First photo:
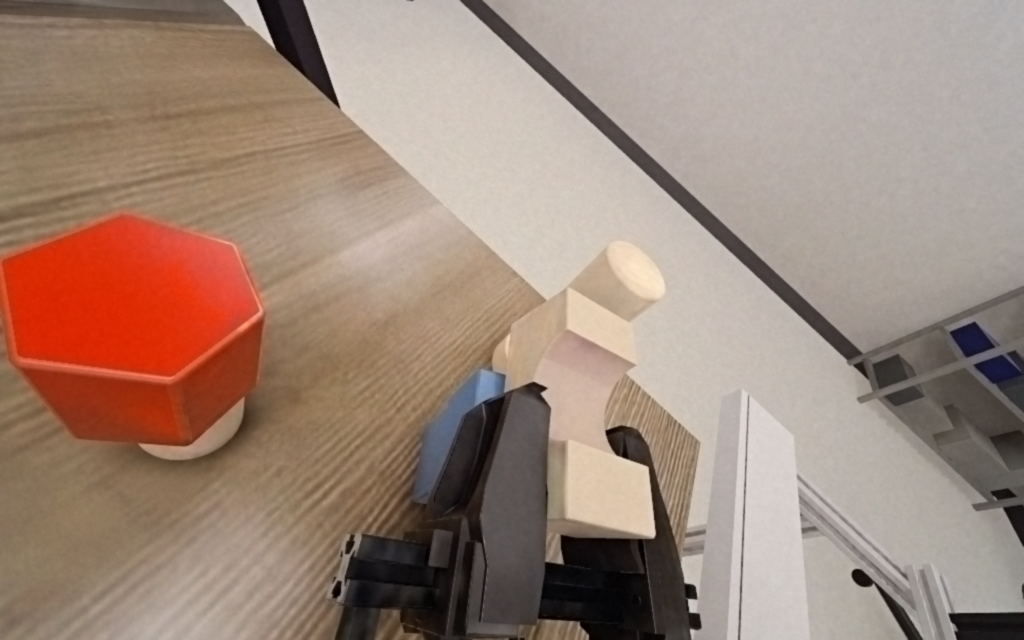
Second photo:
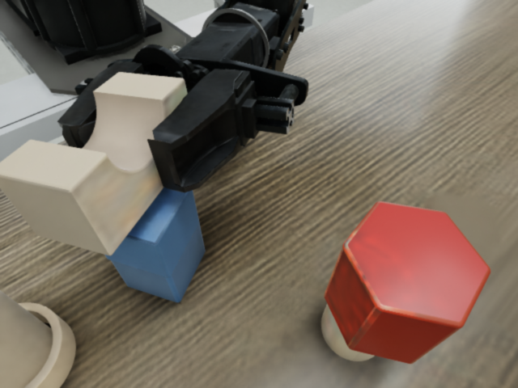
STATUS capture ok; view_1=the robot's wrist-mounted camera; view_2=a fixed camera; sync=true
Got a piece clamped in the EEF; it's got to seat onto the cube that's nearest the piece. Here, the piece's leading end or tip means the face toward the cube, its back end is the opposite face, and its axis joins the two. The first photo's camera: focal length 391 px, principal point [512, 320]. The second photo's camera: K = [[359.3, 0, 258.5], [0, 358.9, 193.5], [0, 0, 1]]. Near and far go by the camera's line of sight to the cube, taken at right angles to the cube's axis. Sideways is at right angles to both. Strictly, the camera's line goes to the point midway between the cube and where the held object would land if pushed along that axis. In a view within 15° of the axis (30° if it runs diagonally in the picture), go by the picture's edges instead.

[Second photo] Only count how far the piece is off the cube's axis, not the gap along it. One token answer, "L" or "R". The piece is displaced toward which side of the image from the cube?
L
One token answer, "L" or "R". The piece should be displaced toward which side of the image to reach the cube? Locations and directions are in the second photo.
R
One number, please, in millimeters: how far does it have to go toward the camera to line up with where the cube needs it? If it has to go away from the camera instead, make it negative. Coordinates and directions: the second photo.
+6 mm
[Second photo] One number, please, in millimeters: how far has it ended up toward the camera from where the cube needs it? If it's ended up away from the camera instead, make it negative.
-6 mm
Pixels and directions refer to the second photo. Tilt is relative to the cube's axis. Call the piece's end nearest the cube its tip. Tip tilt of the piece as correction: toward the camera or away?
As correction, the tip should be tilted 9° away from the camera.
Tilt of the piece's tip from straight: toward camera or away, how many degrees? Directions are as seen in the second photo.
Toward, 9°
